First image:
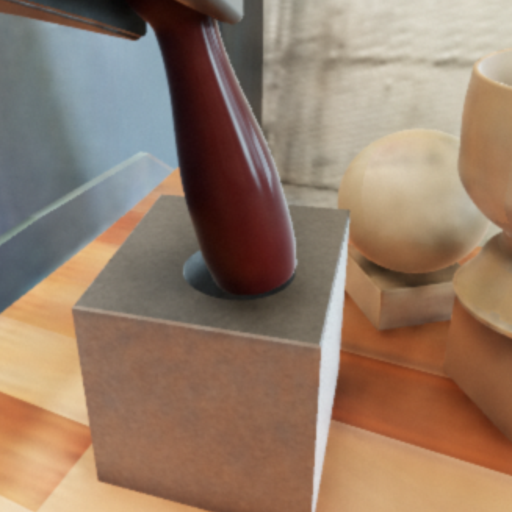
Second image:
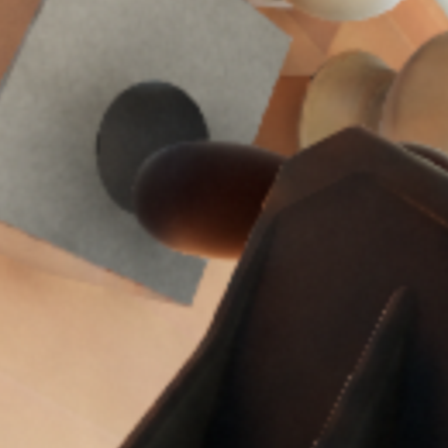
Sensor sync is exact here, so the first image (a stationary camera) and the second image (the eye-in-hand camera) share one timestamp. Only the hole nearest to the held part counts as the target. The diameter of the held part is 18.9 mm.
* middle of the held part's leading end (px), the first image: [255, 272]
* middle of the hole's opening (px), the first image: [238, 269]
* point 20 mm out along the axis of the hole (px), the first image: [237, 186]
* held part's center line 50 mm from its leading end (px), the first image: [189, 40]
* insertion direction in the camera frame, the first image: [0.10, 0.89, 0.45]
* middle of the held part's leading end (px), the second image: [176, 195]
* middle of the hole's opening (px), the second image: [155, 149]
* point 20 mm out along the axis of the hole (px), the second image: [229, 152]
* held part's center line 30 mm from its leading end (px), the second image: [259, 204]
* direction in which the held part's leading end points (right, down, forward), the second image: [-0.53, 0.01, 0.85]
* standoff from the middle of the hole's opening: 3.6 mm
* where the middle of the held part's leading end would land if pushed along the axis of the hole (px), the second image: [163, 193]
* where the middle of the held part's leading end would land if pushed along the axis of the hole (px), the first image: [255, 287]
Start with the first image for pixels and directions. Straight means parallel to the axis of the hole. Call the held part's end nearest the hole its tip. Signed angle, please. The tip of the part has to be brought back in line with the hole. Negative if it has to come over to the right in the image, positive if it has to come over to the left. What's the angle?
13°
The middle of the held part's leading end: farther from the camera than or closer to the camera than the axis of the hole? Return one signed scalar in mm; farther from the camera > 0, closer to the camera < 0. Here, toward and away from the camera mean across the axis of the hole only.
-7.2
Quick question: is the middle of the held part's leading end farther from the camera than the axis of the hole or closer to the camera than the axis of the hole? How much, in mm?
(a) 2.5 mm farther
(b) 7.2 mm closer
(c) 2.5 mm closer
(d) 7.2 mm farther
b
